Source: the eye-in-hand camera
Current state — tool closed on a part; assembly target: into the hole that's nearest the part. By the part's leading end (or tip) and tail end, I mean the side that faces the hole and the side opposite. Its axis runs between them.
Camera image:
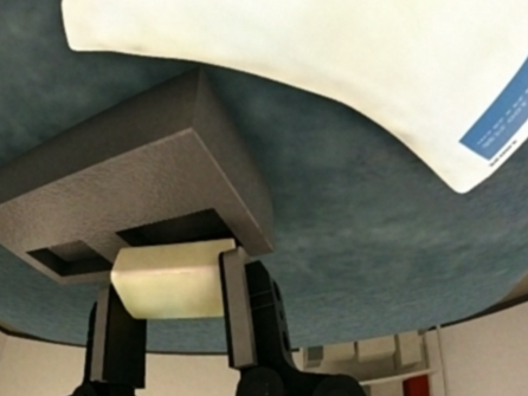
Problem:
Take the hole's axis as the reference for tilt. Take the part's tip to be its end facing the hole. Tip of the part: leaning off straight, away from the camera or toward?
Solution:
Away
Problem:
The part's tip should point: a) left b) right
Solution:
a
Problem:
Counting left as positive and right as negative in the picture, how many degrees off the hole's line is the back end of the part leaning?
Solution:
2°
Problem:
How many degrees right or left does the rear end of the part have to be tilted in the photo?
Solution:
2° right.
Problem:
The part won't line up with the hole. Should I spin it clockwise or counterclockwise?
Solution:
Spin it 15° counterclockwise.
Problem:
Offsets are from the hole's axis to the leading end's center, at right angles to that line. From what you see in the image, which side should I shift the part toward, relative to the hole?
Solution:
The left
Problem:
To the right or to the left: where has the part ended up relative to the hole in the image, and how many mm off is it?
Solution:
To the right, 3 mm
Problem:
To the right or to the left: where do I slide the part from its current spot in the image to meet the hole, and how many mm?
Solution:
To the left, 3 mm
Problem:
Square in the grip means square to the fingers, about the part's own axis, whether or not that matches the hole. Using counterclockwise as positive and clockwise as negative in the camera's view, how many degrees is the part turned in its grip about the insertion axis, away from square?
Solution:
-15°
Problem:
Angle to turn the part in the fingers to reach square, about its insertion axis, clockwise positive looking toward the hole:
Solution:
-15°
